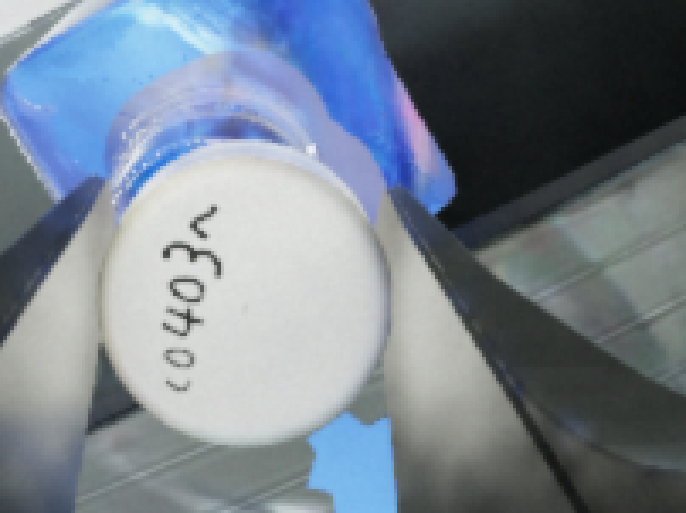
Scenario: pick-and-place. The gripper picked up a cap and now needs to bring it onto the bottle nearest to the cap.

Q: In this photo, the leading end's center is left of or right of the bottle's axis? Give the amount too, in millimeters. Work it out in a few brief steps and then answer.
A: Leading end at (245, 273), bottle at (207, 238)
Gap along the axis ≈ 5.6 mm
Pushed straight on, it lands at (244, 259)
Its miss has a component of 38.2 px right
Scale that way ≈ 6.4 px/mm
Offset = 38.2 / 6.4 = 6.0 mm
Final answer: Right, 6.0 mm

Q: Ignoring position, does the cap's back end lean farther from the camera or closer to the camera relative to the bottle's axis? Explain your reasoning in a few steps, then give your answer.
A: Leading end at (245, 273)
20 mm back along its center line: (245, 299)
If it were straight, that would be at (246, 330)
The difference has a component of 29.6 px closer to the camera
At about 6.78 px/mm, that's 29.6 / 6.78 = 4.4 mm
Its back end leans asin(4.4 / 20) = 13° that way, so its leading end points farther from the camera
Final answer: Closer

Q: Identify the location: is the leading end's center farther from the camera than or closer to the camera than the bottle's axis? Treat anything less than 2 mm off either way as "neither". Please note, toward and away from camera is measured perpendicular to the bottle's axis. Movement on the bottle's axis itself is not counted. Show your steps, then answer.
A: Leading end at (245, 273), bottle at (207, 238)
Gap along the axis ≈ 5.6 mm
Pushed straight on, it lands at (244, 259)
Its miss has a component of 20.1 px farther from the camera
Scale that way ≈ 5.96 px/mm
Offset = 20.1 / 5.96 = 3.4 mm
Final answer: Farther

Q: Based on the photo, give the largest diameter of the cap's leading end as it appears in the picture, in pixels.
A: 266 px

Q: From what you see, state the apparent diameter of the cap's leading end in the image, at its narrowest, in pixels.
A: 260 px

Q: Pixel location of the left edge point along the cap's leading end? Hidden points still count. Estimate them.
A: (112, 268)

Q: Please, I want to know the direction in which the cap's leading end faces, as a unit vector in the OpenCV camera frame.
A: [-0.02, -0.09, 1.00]

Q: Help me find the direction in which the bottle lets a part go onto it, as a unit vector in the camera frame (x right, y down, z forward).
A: [-0.03, -0.30, 0.95]

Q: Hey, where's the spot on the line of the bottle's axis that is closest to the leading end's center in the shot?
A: (206, 251)
